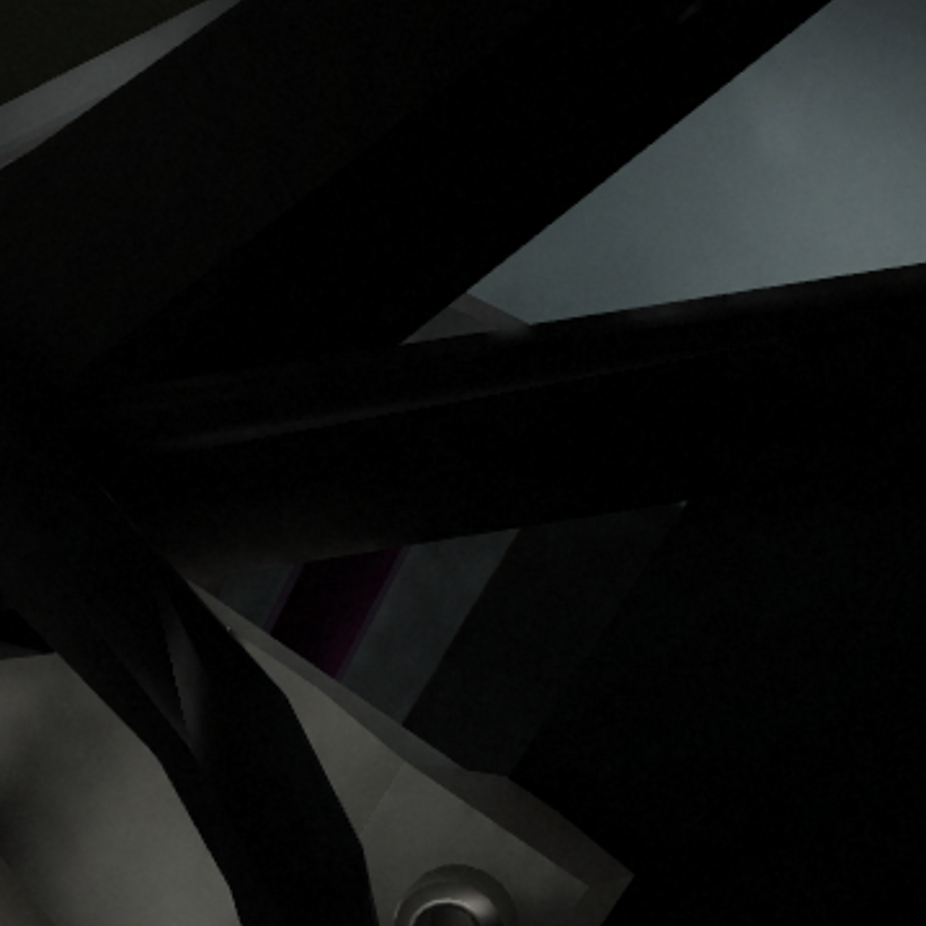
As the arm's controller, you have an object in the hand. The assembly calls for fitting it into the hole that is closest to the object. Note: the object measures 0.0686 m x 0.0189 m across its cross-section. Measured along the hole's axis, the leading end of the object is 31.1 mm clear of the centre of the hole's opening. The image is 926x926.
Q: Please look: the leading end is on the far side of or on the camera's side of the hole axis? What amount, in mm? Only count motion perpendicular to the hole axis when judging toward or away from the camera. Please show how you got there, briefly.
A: Leading end at (463,659), hole at (298,667)
Gap along the axis ≈ 31.1 mm
Pushed straight in, it lands at (296,538)
Its miss has a component of 83.1 px towards the camera
Scale that way ≈ 3.94 px/mm
Offset = 83.1 / 3.94 = 21.1 mm
Final answer: 21.1 mm to the camera's side

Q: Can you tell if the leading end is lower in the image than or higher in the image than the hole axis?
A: Higher

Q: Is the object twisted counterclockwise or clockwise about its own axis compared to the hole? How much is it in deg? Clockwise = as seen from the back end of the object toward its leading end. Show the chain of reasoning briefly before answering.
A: Across its leading end, its midline runs from (343,856) to (592,445)
Matched to the hole, that would run from (346,855) to (590,445)
So it's rolled about 1° clockwise
Final answer: 1° clockwise

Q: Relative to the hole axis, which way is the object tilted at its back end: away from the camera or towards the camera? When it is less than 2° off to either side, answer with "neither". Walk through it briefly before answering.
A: Leading end at (463,659)
10 mm back along its center line: (520,702)
If it were straight, that would be at (519,699)
The difference has a component of 2.2 px away from the camera
At about 3.06 px/mm, that's 2.2 / 3.06 = 0.7 mm
Its back end leans asin(0.7 / 10) = 4° that way, so its leading end points towards the camera
Final answer: Away
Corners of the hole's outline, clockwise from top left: (358,457), (438,477), (247,844), (154,861)
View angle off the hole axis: 59°
